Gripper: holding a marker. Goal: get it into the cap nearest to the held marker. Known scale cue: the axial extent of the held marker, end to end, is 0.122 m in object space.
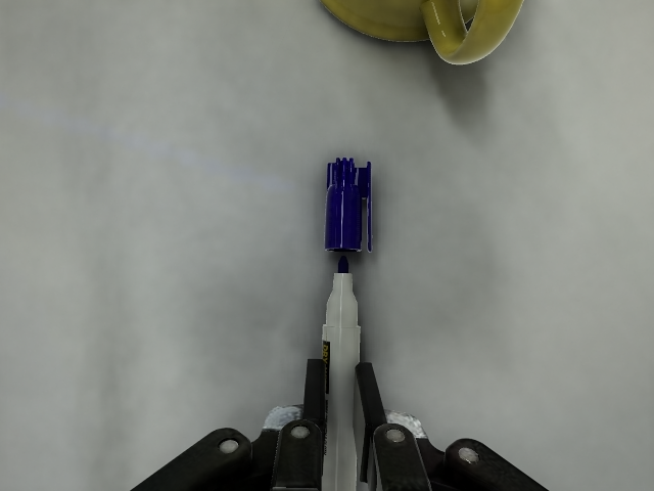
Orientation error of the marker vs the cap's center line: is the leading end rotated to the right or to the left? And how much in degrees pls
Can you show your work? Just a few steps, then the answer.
Leading end at (343,255)
50 mm back along its center line: (339,381)
If it were straight, that would be at (340,380)
The difference has a component of 0.5 px to the left
At about 2.52 px/mm, that's 0.5 / 2.52 = 0.2 mm
Its back end leans asin(0.2 / 50) = 0° that way
Answer: 0°

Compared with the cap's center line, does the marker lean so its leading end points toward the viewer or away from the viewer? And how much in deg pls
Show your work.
Leading end at (343,255)
50 mm back along its center line: (339,381)
If it were straight, that would be at (340,380)
The difference has a component of 0.5 px toward the viewer
At about 0.64 px/mm, that's 0.5 / 0.64 = 0.8 mm
Its back end leans asin(0.8 / 50) = 1° that way, so its leading end points away from the viewer
Answer: Away, 1°

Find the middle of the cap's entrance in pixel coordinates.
(342,250)

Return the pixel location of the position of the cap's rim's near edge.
(342,248)

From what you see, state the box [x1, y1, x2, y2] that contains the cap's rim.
[327, 248, 358, 251]

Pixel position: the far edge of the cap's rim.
(342,251)

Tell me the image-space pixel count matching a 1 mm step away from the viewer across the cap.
0.2

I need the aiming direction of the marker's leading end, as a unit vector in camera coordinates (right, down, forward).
[0.04, -0.99, 0.12]

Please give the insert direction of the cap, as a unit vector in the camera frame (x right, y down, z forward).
[0.03, -0.99, 0.11]

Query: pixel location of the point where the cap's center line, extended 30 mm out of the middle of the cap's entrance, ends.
(340,323)

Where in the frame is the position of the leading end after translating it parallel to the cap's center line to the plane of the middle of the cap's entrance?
(343,249)

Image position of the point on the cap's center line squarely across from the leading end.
(342,255)
